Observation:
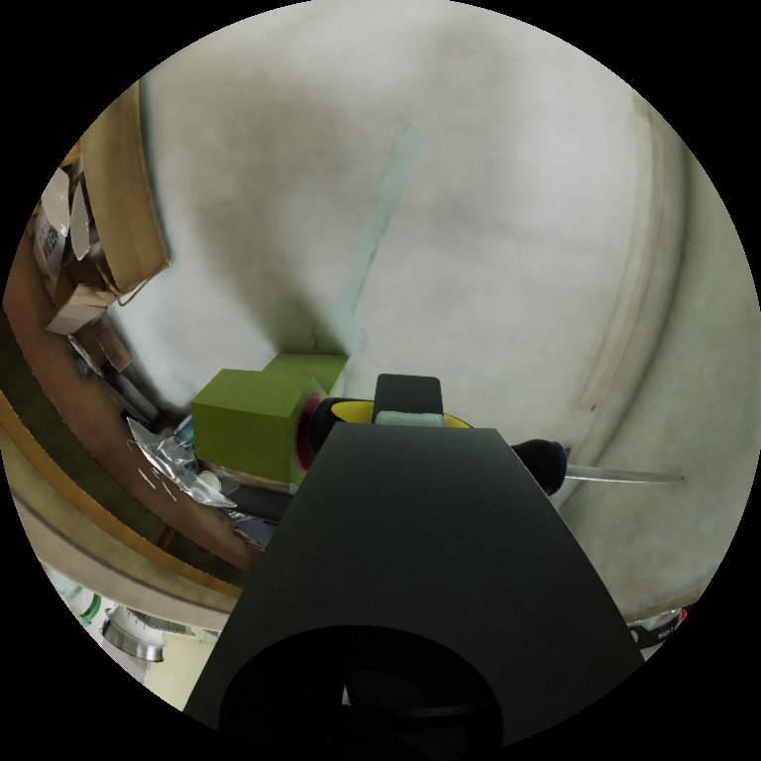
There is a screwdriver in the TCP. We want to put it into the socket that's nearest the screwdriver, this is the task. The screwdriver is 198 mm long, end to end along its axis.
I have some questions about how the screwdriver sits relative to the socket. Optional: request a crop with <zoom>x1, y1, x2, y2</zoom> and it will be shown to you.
<zoom>230, 320, 400, 490</zoom>
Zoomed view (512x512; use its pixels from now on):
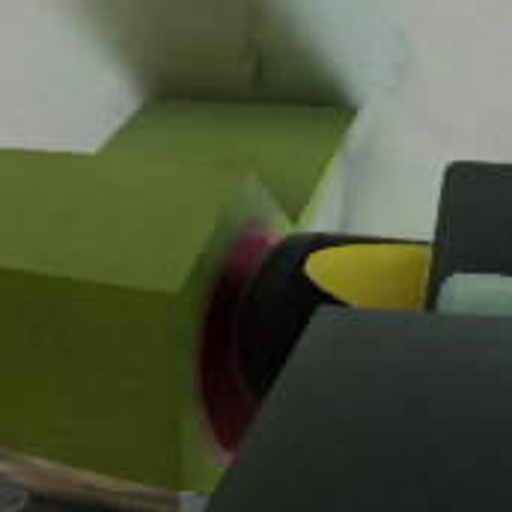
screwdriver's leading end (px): (253, 314)
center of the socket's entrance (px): (248, 345)
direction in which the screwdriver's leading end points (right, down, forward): [-0.97, -0.19, 0.15]
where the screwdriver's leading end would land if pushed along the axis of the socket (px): (242, 312)
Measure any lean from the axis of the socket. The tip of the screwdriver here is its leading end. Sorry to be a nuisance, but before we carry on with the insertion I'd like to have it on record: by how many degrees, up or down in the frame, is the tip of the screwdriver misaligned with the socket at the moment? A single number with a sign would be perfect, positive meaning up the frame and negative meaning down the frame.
+7°
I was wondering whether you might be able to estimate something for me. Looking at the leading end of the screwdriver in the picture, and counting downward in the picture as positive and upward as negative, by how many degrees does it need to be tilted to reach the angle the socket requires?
+7°
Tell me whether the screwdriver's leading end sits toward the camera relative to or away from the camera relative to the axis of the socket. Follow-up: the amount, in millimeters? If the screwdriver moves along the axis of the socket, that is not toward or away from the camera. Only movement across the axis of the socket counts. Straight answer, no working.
4 mm toward
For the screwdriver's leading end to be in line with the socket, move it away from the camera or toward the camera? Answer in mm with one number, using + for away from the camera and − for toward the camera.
4
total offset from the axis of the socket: 5 mm
